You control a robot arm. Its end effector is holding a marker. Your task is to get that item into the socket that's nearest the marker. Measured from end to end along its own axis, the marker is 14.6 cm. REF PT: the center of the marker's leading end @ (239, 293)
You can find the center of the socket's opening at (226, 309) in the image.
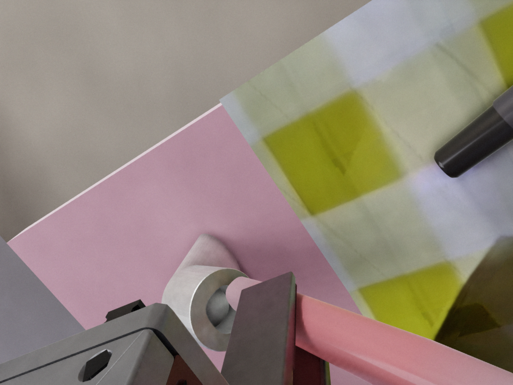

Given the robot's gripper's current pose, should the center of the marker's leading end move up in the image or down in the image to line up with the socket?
Down
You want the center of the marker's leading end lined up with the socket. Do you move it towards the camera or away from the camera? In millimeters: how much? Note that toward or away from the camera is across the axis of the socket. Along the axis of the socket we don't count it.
Away, 4 mm
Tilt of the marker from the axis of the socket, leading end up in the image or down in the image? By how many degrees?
Up, 7°
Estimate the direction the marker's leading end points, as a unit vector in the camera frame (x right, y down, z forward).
[-0.55, -0.03, 0.84]
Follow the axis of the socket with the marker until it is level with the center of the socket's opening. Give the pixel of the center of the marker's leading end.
(224, 291)
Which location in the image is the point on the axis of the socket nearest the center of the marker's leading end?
(241, 312)
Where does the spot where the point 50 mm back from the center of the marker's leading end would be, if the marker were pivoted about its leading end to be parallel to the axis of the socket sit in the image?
(312, 306)
